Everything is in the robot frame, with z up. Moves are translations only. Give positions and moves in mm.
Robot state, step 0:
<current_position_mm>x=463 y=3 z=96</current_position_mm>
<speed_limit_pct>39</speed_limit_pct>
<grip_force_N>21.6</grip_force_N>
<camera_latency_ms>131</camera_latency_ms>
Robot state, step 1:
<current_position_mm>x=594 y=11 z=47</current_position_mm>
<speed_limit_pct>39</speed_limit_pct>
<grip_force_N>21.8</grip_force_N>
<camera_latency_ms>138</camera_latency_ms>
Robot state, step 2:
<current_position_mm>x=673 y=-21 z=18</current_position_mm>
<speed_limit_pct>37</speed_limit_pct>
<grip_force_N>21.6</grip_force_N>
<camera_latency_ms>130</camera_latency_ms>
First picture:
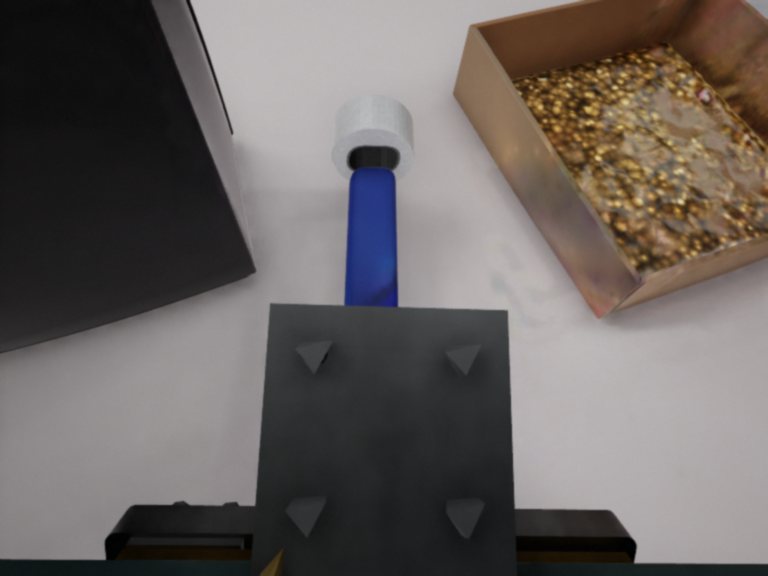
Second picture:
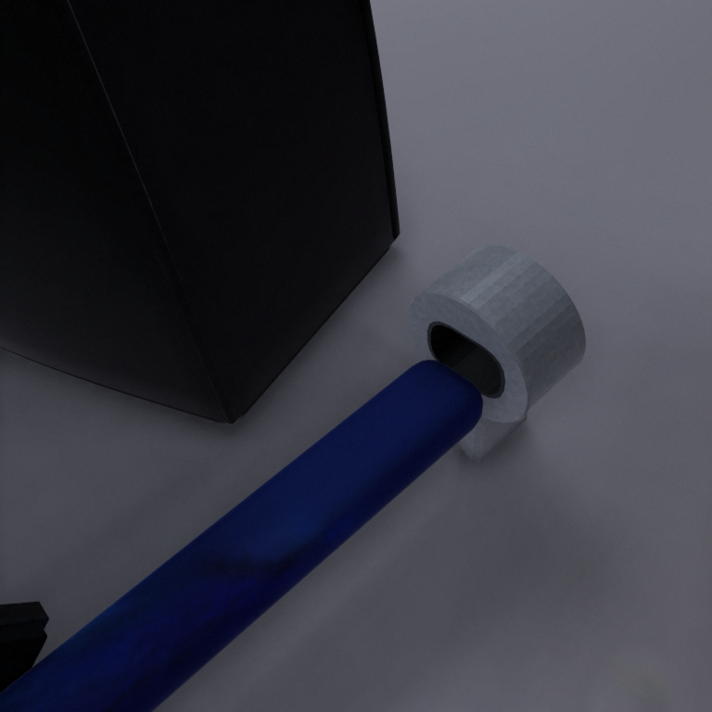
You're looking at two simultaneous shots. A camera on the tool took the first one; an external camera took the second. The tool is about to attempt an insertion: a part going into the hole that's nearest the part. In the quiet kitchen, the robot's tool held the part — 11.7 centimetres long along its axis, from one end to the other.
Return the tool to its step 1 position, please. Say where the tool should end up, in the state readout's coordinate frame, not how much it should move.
x=594 y=11 z=47

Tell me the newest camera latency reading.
130 ms

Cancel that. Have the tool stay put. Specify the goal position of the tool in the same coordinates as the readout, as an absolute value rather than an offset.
x=673 y=-21 z=18
